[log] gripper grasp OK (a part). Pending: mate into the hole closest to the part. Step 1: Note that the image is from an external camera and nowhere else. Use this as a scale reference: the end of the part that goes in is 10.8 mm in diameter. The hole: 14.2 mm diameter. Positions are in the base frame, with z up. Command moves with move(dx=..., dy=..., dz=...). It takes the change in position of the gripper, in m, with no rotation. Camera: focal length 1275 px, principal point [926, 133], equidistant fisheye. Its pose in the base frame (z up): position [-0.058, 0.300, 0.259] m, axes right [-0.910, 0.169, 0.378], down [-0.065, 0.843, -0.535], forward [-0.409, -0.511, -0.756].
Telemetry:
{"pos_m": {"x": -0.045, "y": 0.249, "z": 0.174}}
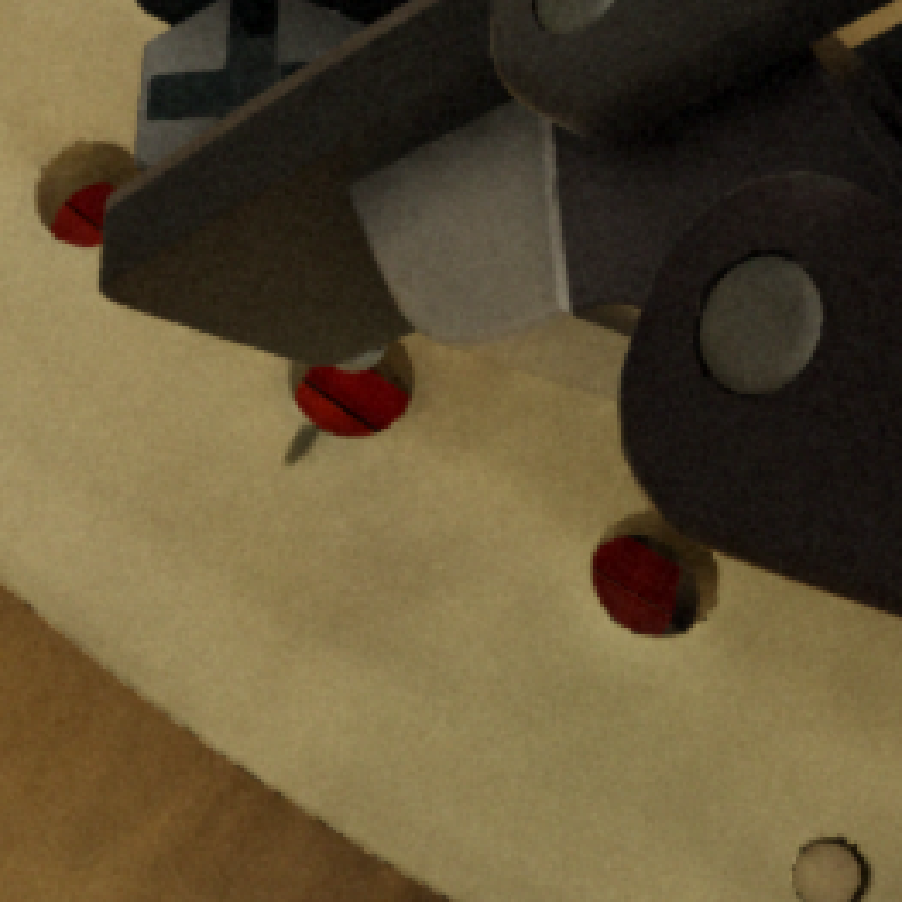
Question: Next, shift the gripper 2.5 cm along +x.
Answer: move(dx=0.025, dy=0.000, dz=0.000)

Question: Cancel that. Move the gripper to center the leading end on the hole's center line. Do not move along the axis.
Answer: move(dx=0.000, dy=0.000, dz=0.000)
